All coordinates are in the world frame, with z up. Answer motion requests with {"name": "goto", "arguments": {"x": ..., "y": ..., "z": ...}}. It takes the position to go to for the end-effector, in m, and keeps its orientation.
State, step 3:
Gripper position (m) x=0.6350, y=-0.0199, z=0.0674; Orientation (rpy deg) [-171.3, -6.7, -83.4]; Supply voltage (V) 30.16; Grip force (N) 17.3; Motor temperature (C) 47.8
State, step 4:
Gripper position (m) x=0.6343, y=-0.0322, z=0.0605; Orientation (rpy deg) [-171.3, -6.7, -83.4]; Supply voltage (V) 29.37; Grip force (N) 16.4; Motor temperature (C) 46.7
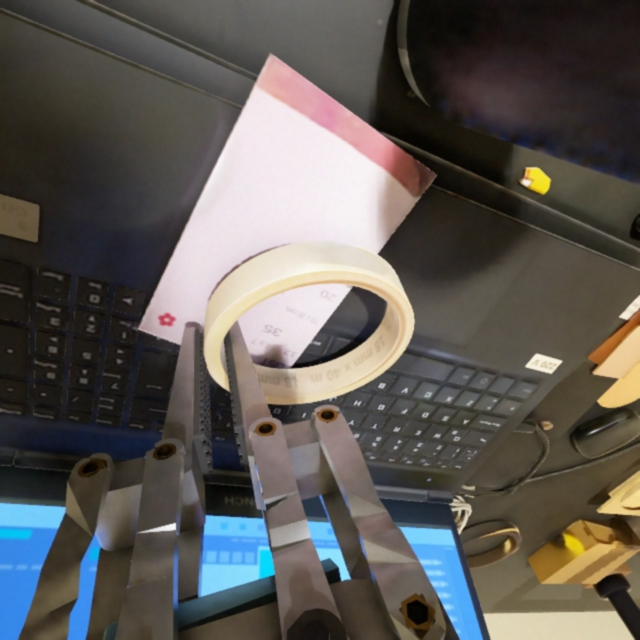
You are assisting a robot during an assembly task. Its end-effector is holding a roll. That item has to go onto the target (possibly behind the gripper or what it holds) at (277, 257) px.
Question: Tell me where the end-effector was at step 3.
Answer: x=0.6350, y=-0.0199, z=0.0674

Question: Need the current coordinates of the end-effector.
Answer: x=0.6343, y=-0.0322, z=0.0605
